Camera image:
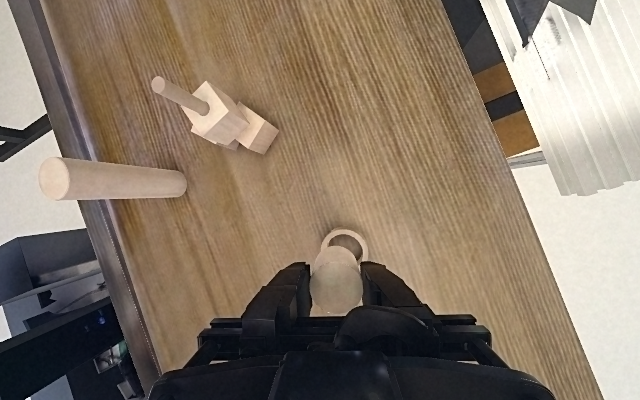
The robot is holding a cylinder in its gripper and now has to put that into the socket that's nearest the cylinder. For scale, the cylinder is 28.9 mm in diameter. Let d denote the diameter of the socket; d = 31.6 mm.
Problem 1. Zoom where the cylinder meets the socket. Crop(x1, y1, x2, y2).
crop(280, 210, 380, 310)
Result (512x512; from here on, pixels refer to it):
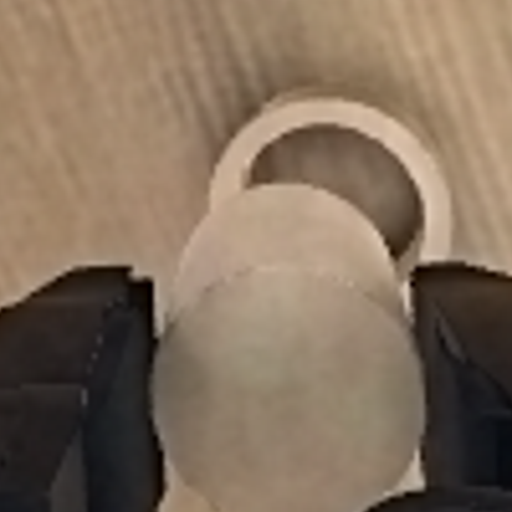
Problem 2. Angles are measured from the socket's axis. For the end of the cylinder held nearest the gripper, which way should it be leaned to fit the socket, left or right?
left
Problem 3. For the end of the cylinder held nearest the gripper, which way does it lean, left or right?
right
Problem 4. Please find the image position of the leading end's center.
(286, 289)
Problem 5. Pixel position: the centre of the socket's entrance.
(327, 219)
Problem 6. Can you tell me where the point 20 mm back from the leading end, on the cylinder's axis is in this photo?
(287, 357)
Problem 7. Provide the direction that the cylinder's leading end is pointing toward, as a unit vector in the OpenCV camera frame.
[0.08, -0.05, 1.00]
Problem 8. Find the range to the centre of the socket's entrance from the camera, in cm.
17.8 cm
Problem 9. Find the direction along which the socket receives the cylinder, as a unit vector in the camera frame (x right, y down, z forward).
[0.21, -0.04, 0.98]
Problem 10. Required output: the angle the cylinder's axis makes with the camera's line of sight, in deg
21
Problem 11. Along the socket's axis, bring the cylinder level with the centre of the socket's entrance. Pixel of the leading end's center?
(314, 208)
